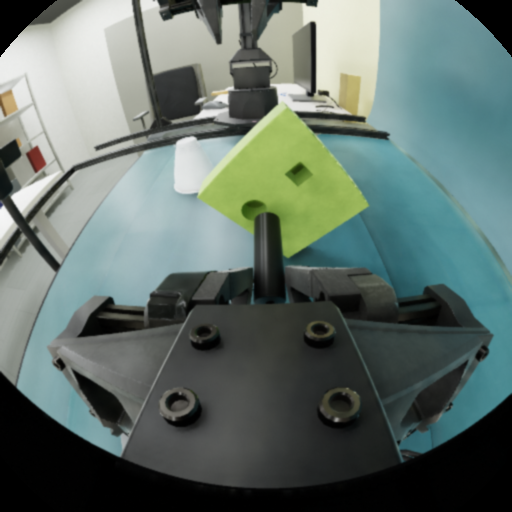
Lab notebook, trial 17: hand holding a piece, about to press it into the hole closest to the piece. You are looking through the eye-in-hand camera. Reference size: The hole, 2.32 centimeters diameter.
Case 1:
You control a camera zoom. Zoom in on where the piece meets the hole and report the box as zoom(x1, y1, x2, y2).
zoom(220, 180, 350, 310)
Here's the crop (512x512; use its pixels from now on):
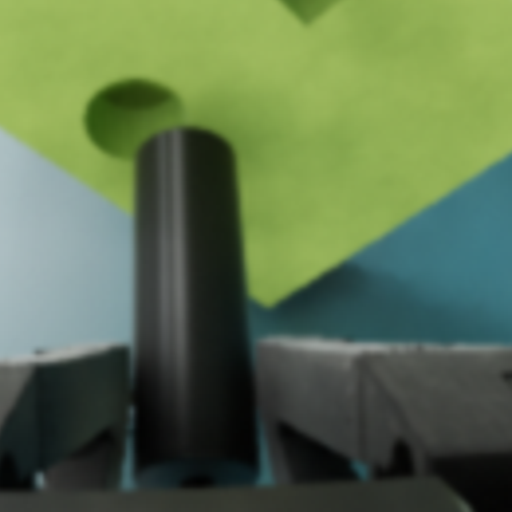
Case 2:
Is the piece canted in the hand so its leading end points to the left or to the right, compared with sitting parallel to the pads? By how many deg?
0°
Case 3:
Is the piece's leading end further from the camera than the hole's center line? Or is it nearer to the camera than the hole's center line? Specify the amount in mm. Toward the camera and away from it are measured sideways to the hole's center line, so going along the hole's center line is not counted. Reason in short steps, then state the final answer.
Leading end at (185, 160), hole at (136, 121)
Gap along the axis ≈ 12.3 mm
Pushed straight in, it lands at (182, 125)
Its miss has a component of 5.2 px further from the camera
Scale that way ≈ 3.53 px/mm
Offset = 5.2 / 3.53 = 1.5 mm
=> Further, 1.5 mm
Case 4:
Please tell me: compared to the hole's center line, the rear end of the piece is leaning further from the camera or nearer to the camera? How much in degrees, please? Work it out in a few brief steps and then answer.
If it were straight, the piece would be seen about 40° from end-on
It's seen about 48° from end-on
Its rear end leans 48 - 40 = 8° further from the camera, so its leading end points nearer to the camera
=> Further, 8°
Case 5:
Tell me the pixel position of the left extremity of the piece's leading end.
(133, 161)
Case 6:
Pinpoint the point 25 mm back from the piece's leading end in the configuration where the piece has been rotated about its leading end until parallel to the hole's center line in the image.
(190, 244)
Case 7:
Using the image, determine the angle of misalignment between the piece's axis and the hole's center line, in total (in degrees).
8°
